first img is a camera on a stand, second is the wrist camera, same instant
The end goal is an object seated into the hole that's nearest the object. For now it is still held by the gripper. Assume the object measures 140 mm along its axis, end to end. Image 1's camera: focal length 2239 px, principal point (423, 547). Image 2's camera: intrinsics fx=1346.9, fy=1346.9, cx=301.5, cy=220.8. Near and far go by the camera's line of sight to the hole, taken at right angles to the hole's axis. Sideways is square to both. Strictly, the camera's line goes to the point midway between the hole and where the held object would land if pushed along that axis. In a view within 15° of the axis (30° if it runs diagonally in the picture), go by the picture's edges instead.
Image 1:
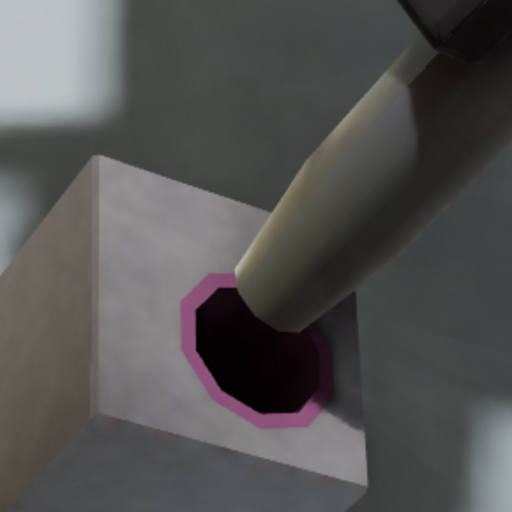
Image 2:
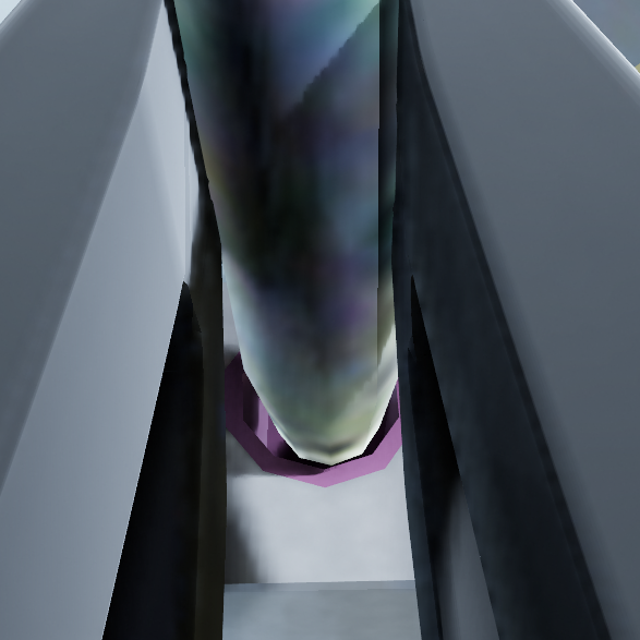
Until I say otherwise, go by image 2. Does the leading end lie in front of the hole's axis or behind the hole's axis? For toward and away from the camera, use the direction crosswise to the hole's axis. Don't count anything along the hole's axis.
In front

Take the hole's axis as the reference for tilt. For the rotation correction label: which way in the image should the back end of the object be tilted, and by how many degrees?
Right, 4°

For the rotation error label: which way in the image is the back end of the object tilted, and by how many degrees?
Left, 4°

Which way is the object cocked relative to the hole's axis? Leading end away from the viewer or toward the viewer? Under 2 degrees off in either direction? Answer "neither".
Away

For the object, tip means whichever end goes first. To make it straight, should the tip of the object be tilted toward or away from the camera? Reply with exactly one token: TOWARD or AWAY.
TOWARD
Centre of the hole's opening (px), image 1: (258, 350)
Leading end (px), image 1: (272, 295)
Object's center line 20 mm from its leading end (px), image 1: (444, 110)
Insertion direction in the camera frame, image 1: [-0.54, 0.44, 0.71]
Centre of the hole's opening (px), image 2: (320, 394)
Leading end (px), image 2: (328, 413)
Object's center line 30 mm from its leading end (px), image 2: (308, 146)
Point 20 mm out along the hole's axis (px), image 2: (338, 199)
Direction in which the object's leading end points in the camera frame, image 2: [0.05, 0.50, 0.86]
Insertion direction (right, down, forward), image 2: [-0.04, 0.62, 0.79]
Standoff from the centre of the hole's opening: 2.6 mm
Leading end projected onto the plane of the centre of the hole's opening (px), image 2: (326, 434)
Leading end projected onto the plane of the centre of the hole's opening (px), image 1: (254, 315)
